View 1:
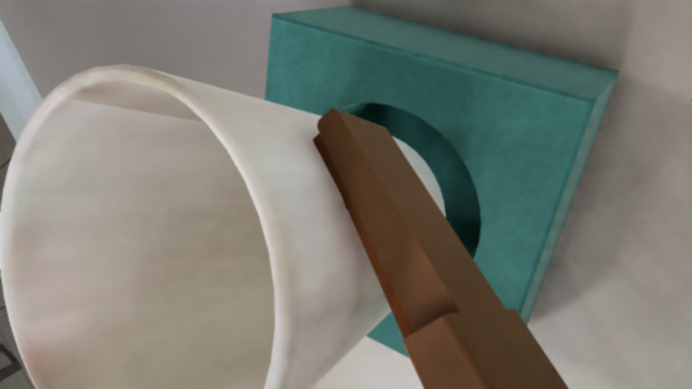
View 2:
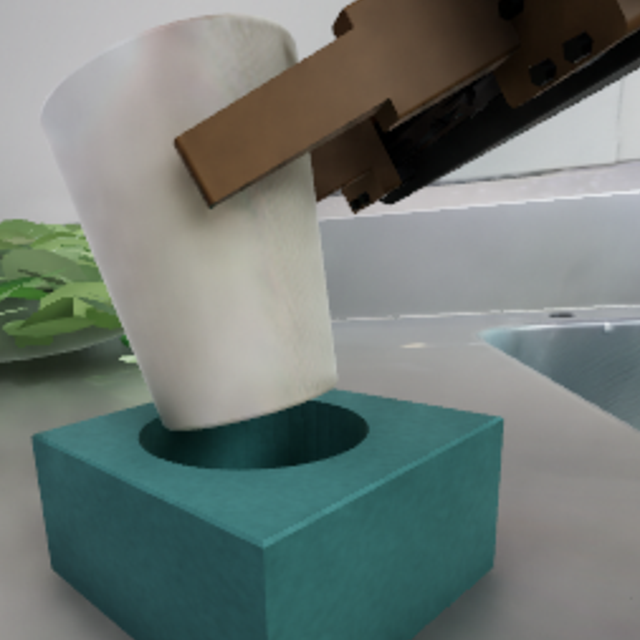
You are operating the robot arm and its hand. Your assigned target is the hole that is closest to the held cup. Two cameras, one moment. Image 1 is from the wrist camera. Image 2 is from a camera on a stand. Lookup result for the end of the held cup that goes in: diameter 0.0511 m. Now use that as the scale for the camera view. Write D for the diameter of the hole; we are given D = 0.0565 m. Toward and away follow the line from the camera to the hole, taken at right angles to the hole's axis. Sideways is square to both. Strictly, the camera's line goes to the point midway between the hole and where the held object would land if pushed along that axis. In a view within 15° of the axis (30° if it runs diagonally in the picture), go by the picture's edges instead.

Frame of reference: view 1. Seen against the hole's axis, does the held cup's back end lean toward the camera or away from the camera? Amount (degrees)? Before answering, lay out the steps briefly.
Leading end at [366, 216]
50 mm back along its center line: [236, 248]
If it were straight, that would be at [239, 309]
The difference has a component of 26.6 px toward the camera
At about 3.56 px/mm, that's 26.6 / 3.56 = 7.5 mm
Its back end leans asin(7.5 / 50) = 9° that way, so its leading end points away from the camera
So: 9° toward
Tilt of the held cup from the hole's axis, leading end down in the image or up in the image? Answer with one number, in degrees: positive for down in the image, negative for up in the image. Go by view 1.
11
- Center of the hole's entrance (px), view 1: [377, 208]
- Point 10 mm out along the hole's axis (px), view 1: [358, 221]
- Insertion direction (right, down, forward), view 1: [0.50, -0.32, 0.80]
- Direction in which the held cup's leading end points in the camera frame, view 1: [0.51, -0.09, 0.86]
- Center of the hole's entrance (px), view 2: [250, 426]
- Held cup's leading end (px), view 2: [249, 404]
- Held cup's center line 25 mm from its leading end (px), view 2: [223, 306]
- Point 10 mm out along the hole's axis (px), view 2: [248, 388]
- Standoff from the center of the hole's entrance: 5.9 mm
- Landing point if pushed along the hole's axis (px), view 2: [250, 427]
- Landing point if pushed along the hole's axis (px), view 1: [377, 208]
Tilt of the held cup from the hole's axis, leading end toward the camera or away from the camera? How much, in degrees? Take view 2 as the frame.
7° toward
